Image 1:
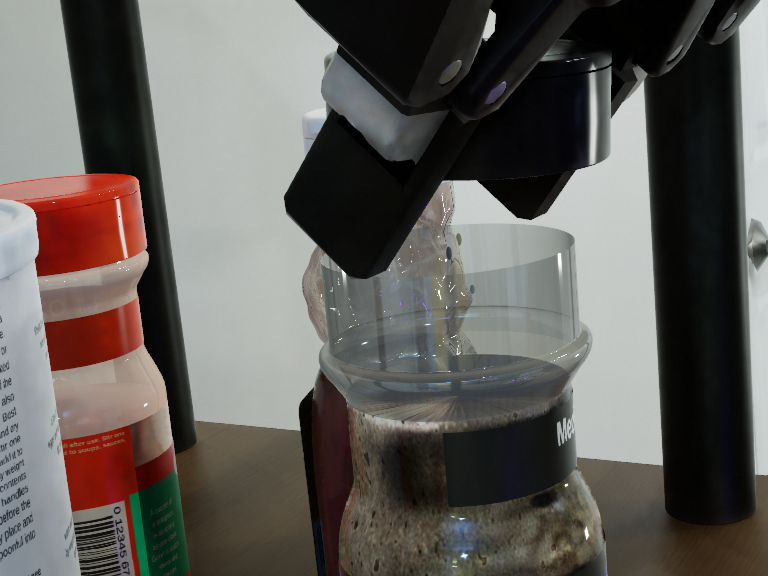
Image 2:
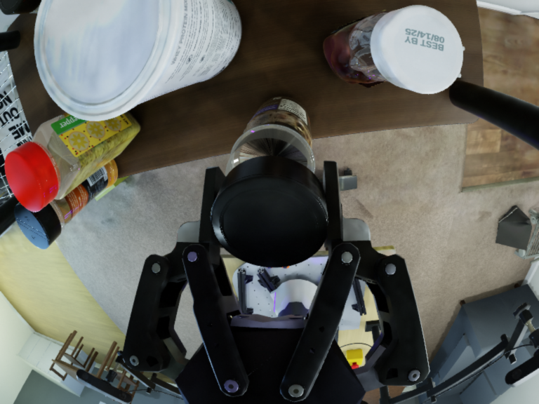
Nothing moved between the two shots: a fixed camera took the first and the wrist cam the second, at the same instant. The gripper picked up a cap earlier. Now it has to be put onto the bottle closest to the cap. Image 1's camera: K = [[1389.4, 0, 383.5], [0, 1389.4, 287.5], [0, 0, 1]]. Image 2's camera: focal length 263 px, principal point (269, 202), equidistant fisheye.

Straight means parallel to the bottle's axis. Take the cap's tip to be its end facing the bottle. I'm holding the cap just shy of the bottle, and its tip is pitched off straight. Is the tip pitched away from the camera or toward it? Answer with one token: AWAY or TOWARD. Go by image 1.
AWAY

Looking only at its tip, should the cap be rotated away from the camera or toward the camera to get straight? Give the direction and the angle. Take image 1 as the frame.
Toward the camera, 2.2°

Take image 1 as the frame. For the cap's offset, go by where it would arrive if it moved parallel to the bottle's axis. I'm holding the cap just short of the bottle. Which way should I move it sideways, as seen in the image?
Left.

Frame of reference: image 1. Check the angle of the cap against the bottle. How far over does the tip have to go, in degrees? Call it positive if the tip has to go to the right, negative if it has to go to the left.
+3.4°

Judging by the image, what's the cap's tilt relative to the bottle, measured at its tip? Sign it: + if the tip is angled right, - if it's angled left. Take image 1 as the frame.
-3.4°

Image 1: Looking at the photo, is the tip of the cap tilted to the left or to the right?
To the left.
